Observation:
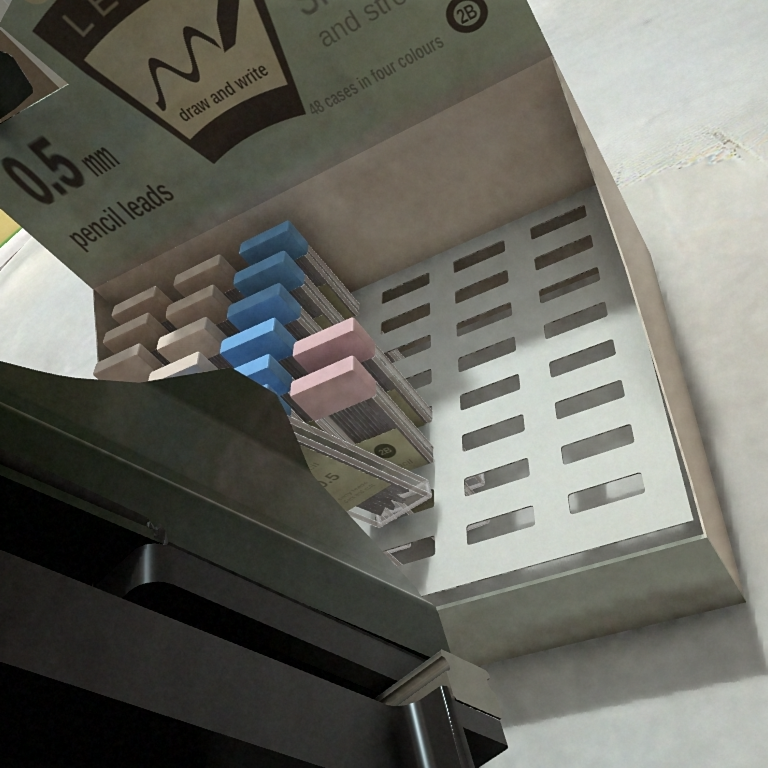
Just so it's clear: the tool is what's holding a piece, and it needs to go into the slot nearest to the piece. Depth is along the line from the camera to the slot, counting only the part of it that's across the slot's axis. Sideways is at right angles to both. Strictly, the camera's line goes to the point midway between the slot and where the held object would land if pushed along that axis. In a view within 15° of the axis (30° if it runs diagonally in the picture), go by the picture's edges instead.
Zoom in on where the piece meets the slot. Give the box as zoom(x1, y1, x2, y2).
zoom(300, 350, 540, 590)
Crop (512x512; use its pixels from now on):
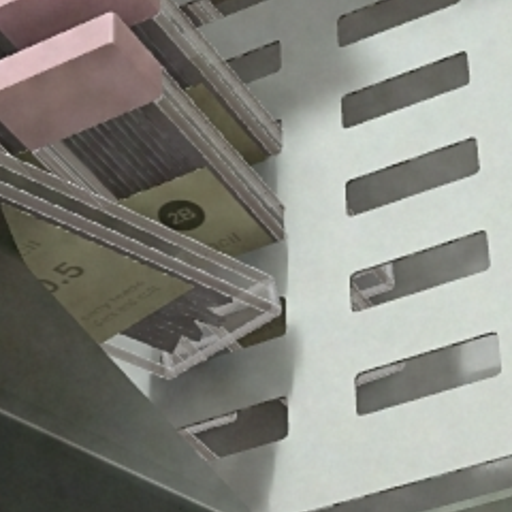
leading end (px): (222, 329)
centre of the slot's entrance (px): (222, 335)
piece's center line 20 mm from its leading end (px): (110, 282)
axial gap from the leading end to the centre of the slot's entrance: 0.0032 m
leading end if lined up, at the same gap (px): (209, 322)
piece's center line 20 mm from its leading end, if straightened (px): (133, 239)
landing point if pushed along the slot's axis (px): (235, 342)

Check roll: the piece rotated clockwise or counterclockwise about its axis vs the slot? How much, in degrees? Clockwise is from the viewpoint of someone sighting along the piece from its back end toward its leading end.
6° counterclockwise

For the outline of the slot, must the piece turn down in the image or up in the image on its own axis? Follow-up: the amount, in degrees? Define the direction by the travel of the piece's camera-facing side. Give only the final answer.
6° down

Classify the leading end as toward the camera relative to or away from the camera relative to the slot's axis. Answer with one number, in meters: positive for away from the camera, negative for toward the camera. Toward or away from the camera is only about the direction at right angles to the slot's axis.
-0.0024

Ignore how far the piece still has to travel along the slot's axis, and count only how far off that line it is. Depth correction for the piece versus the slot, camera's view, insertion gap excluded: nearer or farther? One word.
farther

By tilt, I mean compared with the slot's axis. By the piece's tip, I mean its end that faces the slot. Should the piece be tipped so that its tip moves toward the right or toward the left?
Its tip should move toward the left.

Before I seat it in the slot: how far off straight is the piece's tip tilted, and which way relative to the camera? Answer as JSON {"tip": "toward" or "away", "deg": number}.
{"tip": "away", "deg": 5}

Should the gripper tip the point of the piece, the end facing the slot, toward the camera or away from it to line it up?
Toward the camera
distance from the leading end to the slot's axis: 0.0025 m
